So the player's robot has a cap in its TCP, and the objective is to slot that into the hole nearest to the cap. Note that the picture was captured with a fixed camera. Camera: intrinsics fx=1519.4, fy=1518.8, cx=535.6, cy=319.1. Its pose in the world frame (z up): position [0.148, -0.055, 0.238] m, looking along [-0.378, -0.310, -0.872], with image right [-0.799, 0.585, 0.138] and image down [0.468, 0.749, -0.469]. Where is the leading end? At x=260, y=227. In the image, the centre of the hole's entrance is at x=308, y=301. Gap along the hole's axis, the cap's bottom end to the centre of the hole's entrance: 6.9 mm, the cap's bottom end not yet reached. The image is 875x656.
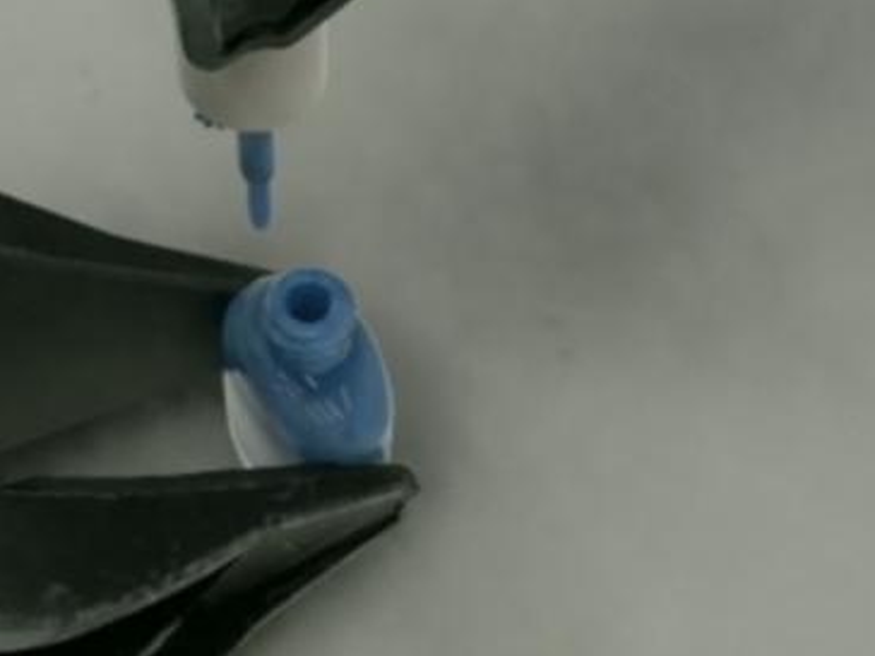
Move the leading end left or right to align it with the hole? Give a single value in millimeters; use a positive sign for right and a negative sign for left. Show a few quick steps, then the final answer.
Leading end at x=260, y=227, hole at x=308, y=301
Gap along the axis ≈ 6.9 mm
Pushed straight in, it lands at x=261, y=253
Its miss has a component of 46.0 px left
Scale that way ≈ 7.42 px/mm
Offset = 46.0 / 7.42 = 6.2 mm
So: 6.2
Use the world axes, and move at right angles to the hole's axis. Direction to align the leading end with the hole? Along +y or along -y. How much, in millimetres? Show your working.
Move right ≈ 6.2 mm, along [-0.86, 0.52, 0.00]
Move farther from the camera ≈ -7.7 mm, along [-0.52, -0.86, 0.00]
y: 6.2 × 0.52 + -7.7 × -0.86 = 9.8 mm
So: +y, 9.8 mm
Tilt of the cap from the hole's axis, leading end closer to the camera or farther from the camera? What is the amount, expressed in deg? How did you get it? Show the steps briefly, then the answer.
Leading end at x=260, y=227
30 mm back along its center line: x=253, y=94
If it were straight, that would be at x=255, y=92
The difference has a component of 1.9 px closer to the camera
At about 7.0 px/mm, that's 1.9 / 7.0 = 0.3 mm
Its top leans asin(0.3 / 30) = 1° that way, so its leading end points farther from the camera
So: Farther, 1°
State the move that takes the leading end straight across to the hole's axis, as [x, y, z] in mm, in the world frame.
[-1.3, 9.8, 0.0]
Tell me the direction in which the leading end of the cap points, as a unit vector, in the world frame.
[-0.01, 0.00, -1.00]
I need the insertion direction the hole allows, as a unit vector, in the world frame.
[0.00, 0.00, -1.00]
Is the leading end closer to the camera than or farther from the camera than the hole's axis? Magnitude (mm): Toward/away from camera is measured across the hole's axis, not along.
Farther, 7.7 mm
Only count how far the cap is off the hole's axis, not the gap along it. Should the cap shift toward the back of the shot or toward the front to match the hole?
Toward the front
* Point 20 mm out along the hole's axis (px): x=309, y=224
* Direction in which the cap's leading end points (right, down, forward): [-0.13, 0.46, 0.88]
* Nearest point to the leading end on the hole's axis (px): x=308, y=277
